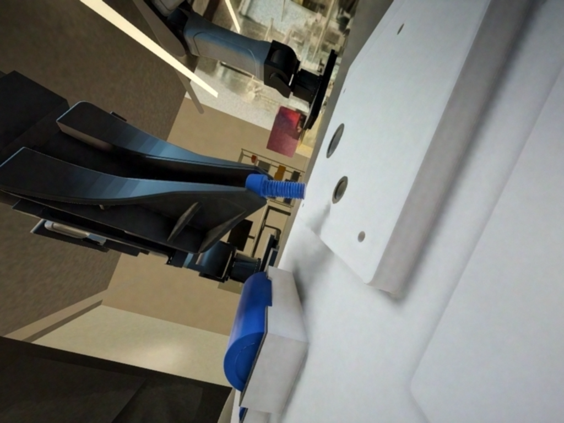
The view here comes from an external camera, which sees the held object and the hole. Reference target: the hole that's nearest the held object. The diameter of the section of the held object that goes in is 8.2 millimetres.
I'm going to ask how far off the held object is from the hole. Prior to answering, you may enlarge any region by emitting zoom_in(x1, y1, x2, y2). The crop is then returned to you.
zoom_in(240, 120, 370, 250)
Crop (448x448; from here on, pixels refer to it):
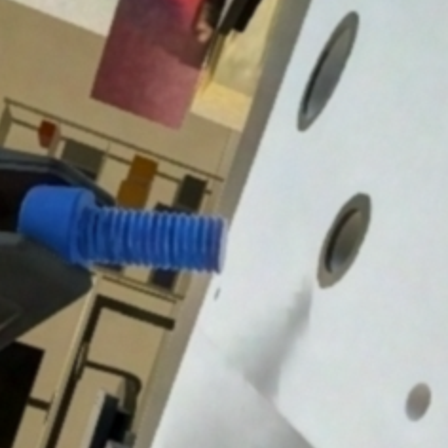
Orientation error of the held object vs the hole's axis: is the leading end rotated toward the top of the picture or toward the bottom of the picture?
Up
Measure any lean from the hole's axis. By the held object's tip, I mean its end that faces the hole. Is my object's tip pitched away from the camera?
No.
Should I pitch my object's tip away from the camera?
Yes.
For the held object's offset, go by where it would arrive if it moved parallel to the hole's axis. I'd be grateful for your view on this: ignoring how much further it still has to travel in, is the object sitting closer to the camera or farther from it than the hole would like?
farther
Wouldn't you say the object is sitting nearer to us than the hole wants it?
No
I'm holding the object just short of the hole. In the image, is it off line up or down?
down
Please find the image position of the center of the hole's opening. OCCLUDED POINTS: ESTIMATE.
[342, 240]
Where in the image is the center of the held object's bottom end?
[223, 245]
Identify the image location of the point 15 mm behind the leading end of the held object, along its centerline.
[120, 236]
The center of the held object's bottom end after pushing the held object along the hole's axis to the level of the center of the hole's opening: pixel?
[308, 276]
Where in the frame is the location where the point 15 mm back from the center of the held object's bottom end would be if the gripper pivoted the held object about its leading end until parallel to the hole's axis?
[121, 209]
